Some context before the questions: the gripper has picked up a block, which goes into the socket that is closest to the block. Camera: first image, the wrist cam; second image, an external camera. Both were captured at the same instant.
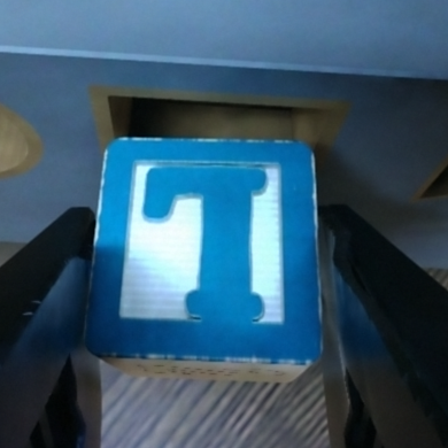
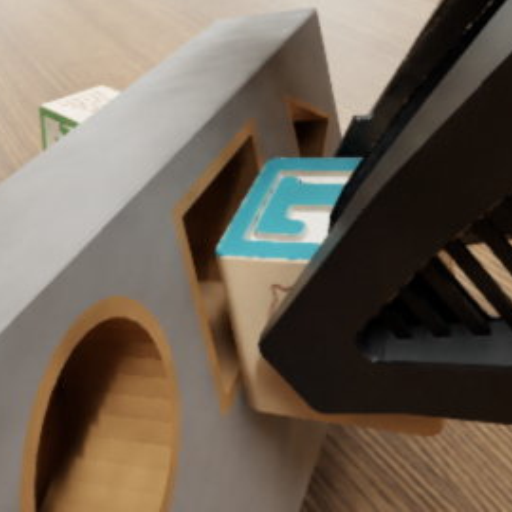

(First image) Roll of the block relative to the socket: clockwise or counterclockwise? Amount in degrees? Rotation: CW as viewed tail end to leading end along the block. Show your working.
Across its leading end, its midline runs from x=123, y=173 to x=301, y=177
Matched to the socket, that would run from x=122, y=170 to x=300, y=179
So it's rolled about 5° counterclockwise
Answer: counterclockwise, 5°
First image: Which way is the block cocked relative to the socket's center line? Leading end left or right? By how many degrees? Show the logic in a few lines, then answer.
Leading end at x=211, y=175
30 mm back along its center line: x=205, y=369
If it were straight, that would be at x=203, y=367
The difference has a component of 2.3 px right
At about 6.97 px/mm, that's 2.3 / 6.97 = 0.3 mm
Its tail end leans asin(0.3 / 30) = 1° that way, so its leading end points left
Answer: left, 1°
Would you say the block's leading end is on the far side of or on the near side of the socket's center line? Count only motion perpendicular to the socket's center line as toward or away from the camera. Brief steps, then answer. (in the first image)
The first image: leading end at x=211, y=175, socket at x=212, y=152
The second image: leading end at x=256, y=276, socket at x=239, y=255
Let g be the gap along the axis, d the offset away from the first image's camera, and s the offset to the right in the first image
s ≈ -0.1 mm
In the first image it looks 3.9 mm out along the axis: 0.89 g + 0.45 d = 3.9
In the second image it looks 3.5 mm across the axis (down is positive): 0.84 d - 0.54 s = 3.5
Solving: g = 2.3 mm, d = 4.1 mm
Answer: far side
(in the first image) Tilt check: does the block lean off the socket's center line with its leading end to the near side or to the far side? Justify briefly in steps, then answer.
Leading end at x=211, y=175
30 mm back along its center line: x=205, y=369
If it were straight, that would be at x=203, y=367
The difference has a component of 1.9 px to the far side
At about 1.09 px/mm, that's 1.9 / 1.09 = 1.7 mm
Its tail end leans asin(1.7 / 30) = 3° that way, so its leading end points to the near side
Answer: near side
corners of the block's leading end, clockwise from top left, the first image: x=108, y=135, x=311, y=139, x=293, y=206, x=135, y=202
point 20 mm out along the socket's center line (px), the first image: x=207, y=273
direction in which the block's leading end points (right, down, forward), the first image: [0.04, -0.88, 0.47]
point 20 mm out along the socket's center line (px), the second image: x=355, y=256
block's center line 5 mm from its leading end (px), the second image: x=285, y=278
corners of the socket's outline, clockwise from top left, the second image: x=251, y=133, x=284, y=284, x=226, y=395, x=181, y=217
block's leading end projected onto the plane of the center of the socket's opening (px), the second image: x=244, y=276
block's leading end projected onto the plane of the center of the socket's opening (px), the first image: x=212, y=163
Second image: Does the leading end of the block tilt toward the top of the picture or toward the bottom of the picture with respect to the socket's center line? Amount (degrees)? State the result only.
up, 2°
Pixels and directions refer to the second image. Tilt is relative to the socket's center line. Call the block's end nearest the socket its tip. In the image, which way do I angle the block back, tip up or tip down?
Tip down
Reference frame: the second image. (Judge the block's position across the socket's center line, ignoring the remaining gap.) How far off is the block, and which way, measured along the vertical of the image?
3.5 mm toward the bottom
